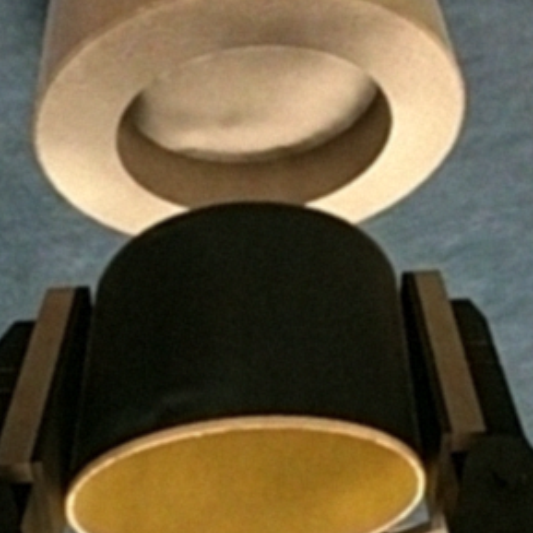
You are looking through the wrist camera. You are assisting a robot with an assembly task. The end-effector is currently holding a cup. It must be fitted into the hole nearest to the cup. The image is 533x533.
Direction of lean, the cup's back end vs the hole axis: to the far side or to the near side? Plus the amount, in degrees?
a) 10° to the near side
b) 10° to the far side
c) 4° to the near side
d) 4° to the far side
c
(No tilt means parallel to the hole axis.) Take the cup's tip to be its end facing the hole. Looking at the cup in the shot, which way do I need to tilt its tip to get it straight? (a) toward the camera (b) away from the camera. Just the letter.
a
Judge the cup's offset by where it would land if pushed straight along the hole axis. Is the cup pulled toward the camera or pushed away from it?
pushed
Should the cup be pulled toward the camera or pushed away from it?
pulled
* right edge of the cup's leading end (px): (382, 267)
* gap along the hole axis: 29.9 mm
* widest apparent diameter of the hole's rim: 278 px
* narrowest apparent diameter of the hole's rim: 167 px
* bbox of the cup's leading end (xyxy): [111, 193, 381, 345]
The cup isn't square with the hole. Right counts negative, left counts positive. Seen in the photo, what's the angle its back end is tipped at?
3°
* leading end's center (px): (249, 277)
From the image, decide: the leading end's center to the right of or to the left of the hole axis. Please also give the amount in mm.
3.9 mm left
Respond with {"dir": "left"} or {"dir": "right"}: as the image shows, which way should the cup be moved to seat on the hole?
{"dir": "right"}
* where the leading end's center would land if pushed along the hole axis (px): (240, 152)
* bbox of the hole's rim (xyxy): [115, 45, 392, 214]
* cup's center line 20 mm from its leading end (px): (249, 375)
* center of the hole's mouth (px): (257, 139)
